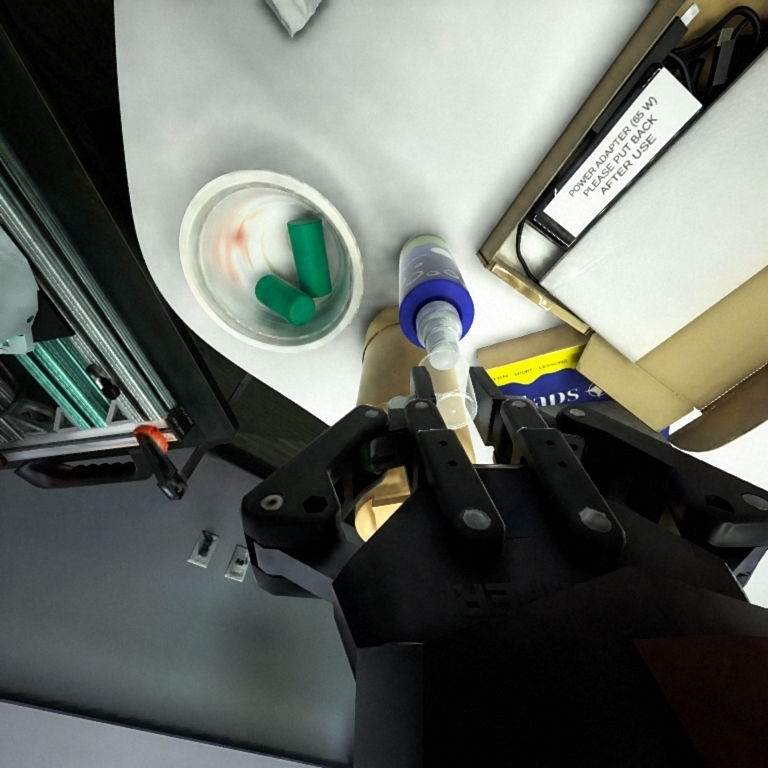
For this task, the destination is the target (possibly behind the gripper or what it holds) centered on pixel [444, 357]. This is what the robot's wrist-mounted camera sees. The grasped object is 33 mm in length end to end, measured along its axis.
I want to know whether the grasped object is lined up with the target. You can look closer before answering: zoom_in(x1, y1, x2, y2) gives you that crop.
zoom_in(370, 310, 500, 440)
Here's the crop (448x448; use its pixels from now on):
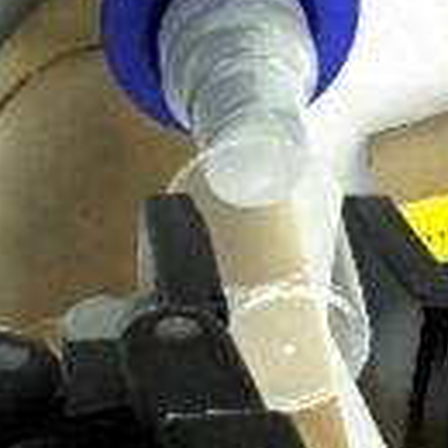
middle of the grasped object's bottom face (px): (249, 216)
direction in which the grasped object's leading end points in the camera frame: [-0.01, -0.54, 0.84]
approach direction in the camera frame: [0.04, -0.58, 0.82]
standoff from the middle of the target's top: 14.0 mm
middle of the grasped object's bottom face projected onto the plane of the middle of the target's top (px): (240, 168)
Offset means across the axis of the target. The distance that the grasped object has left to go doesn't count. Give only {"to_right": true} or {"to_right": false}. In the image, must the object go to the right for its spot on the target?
{"to_right": true}
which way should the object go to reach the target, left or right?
right
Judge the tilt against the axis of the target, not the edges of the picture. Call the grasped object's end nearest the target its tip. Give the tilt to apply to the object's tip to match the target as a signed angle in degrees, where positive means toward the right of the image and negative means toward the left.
+3°
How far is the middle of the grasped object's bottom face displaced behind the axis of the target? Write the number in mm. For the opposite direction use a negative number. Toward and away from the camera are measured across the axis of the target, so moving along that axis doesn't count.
0.6
